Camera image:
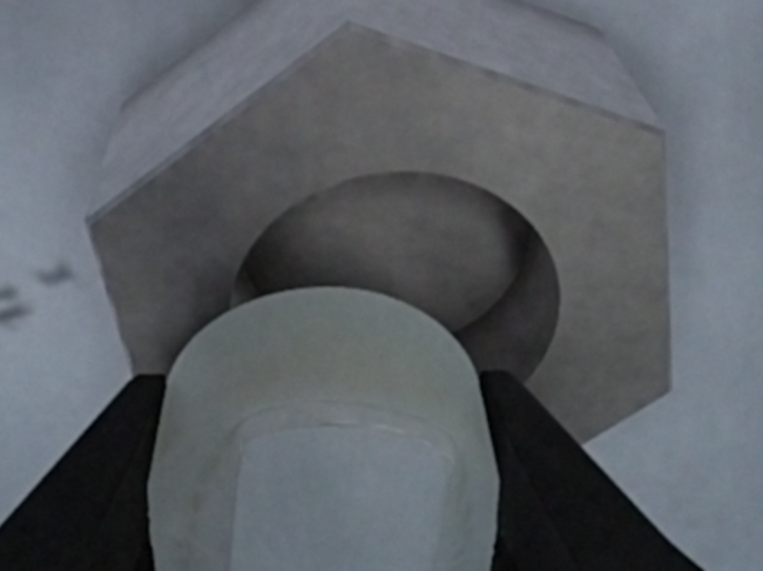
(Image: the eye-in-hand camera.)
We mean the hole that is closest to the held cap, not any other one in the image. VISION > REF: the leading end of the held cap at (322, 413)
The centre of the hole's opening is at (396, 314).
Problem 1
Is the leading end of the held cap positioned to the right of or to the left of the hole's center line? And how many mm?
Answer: 8.2 mm left
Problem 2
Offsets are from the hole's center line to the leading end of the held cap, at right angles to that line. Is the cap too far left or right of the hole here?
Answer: left
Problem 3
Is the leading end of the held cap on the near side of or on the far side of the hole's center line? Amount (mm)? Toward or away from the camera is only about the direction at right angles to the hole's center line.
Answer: 7.4 mm to the far side
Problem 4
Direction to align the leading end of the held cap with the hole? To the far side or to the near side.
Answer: Near side
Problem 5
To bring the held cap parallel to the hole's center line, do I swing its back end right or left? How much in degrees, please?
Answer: 1° right
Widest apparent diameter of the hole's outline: 331 px
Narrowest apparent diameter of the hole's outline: 267 px
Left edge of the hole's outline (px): (230, 328)
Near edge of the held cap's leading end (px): (309, 286)
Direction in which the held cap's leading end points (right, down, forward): [-0.04, -0.45, 0.89]
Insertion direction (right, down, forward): [-0.05, -0.42, 0.90]
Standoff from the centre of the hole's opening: 5.1 mm
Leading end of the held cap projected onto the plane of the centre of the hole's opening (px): (321, 378)
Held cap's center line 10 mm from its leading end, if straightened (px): (325, 491)
